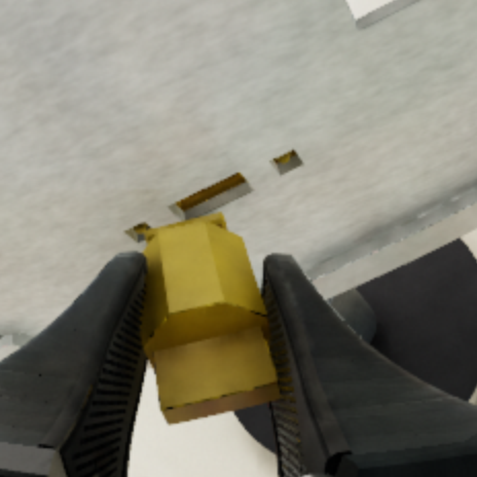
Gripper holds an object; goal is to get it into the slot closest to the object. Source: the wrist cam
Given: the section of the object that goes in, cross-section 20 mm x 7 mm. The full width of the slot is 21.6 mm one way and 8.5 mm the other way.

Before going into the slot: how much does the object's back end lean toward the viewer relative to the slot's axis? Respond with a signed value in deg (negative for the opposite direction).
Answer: 13.7
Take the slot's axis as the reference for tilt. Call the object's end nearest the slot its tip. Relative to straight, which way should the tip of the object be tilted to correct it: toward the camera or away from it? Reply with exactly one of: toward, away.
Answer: toward
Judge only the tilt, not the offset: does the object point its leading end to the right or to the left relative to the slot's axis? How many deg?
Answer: Left, 1.7°
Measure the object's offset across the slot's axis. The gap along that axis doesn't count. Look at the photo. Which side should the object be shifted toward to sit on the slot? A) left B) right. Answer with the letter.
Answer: B
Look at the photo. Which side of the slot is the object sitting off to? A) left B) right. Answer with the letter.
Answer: A
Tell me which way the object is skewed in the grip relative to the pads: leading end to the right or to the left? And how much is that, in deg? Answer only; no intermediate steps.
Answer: Left, 9.5°
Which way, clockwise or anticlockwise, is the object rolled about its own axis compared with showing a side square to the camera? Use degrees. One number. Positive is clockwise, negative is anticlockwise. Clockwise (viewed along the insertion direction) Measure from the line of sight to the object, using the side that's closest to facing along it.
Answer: -3.9
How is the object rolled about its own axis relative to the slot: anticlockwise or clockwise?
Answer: Clockwise
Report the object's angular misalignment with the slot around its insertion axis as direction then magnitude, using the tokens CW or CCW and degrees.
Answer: CW 20.6
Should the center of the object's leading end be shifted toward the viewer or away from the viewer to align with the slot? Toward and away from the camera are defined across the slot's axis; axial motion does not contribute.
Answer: Away
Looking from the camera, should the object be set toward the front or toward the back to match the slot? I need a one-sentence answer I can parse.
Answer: It should be set toward the back.
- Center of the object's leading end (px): [185, 229]
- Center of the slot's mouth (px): [211, 199]
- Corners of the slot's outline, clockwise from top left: [168, 207], [238, 173], [253, 191], [185, 223]
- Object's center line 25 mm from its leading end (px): [199, 300]
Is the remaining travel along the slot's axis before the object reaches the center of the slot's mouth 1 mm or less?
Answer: No
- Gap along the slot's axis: 13 mm
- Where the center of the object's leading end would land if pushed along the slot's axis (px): [179, 191]
